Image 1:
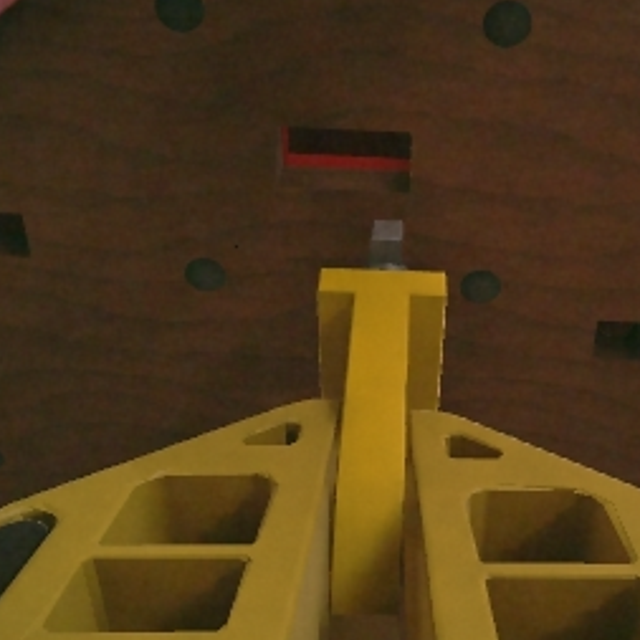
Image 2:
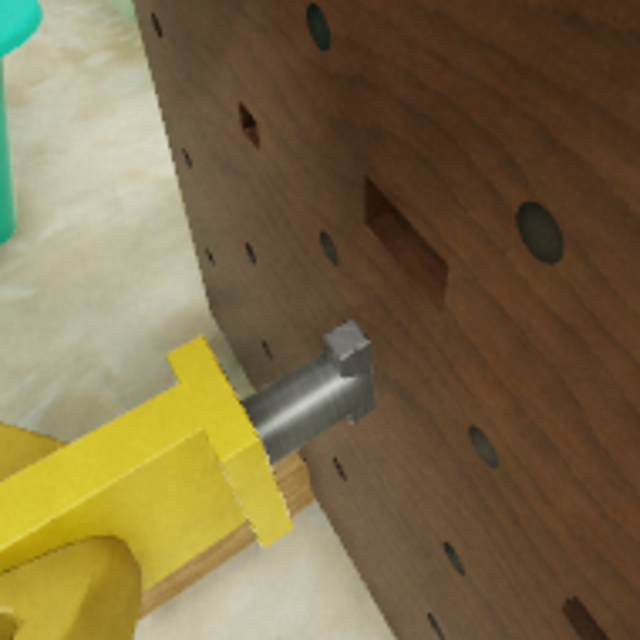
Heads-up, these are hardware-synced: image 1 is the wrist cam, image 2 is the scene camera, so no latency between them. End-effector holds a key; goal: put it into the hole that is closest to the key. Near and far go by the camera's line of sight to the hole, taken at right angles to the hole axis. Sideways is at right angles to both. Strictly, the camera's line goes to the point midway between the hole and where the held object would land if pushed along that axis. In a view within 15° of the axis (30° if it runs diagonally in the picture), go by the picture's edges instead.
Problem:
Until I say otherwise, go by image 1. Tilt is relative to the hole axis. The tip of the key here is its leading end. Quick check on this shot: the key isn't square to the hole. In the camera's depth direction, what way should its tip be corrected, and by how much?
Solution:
Away from the camera, 4°
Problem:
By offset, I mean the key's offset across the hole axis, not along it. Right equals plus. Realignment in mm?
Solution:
-7 mm
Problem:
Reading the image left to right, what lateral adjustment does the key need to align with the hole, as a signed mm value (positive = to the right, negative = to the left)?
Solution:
-7 mm
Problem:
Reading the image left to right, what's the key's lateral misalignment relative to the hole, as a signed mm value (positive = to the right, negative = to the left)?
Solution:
+7 mm
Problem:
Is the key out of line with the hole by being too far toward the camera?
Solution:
No
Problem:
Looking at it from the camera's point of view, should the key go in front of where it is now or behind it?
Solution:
front
